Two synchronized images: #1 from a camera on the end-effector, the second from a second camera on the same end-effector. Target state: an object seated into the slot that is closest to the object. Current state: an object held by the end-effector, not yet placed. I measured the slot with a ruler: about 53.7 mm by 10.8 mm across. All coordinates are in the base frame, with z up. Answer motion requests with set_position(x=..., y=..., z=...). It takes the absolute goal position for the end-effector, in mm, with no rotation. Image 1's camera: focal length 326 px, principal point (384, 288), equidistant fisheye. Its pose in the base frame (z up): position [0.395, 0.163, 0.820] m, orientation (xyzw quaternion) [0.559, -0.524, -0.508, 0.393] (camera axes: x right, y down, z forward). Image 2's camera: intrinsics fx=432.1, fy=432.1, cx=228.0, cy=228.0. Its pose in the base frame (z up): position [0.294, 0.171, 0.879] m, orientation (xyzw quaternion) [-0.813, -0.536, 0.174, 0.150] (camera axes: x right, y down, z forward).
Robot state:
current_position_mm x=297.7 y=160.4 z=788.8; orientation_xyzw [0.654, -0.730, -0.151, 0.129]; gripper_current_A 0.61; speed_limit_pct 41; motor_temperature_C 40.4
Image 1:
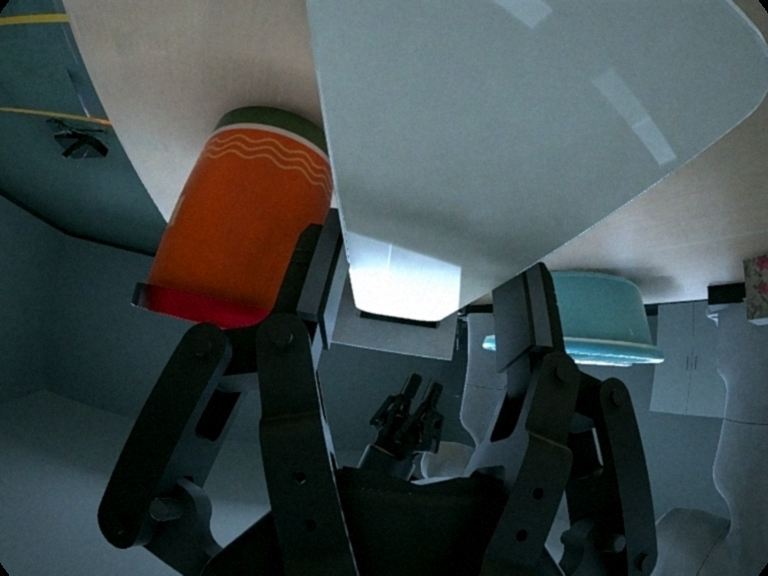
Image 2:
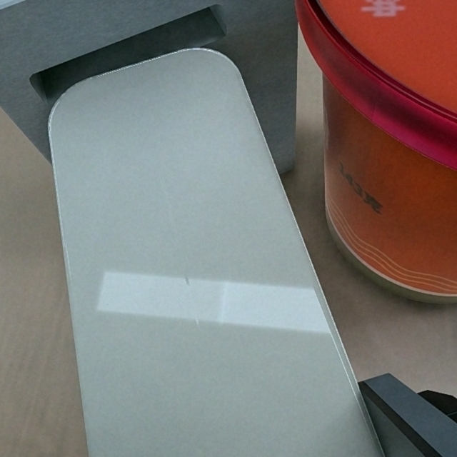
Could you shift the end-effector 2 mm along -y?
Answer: set_position(x=297.7, y=158.4, z=788.8)
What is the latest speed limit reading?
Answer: 41%
